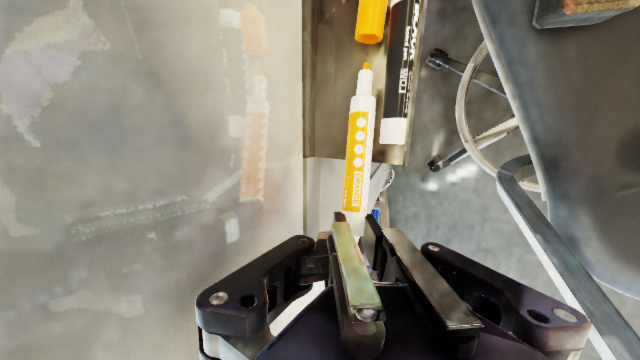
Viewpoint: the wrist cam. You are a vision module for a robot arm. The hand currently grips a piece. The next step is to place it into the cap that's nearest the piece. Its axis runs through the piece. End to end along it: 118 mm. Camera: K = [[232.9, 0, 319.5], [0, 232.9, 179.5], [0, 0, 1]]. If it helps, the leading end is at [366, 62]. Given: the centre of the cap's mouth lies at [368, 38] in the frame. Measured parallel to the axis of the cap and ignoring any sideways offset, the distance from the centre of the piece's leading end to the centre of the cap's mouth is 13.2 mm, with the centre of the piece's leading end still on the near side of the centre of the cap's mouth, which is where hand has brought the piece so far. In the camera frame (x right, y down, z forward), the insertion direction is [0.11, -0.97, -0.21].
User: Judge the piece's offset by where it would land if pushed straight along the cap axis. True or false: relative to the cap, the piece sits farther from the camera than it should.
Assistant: True
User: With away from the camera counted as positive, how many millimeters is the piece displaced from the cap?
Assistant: 4.7 mm
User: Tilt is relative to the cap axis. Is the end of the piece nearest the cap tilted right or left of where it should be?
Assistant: left
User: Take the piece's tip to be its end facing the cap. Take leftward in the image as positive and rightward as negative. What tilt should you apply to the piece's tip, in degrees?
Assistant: -3.0°
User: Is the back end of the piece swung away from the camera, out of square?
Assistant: No
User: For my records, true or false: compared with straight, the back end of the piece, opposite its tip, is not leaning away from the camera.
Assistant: True
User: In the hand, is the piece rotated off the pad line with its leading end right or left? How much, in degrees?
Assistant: Right, 1.6 degrees
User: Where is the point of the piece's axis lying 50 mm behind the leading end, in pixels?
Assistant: [360, 135]
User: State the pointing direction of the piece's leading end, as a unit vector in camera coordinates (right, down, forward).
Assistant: [0.09, -1.00, 0.02]
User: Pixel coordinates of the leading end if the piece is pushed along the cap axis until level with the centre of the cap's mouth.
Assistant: [369, 41]
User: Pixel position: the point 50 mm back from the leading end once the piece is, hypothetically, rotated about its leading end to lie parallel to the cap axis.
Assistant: [356, 136]
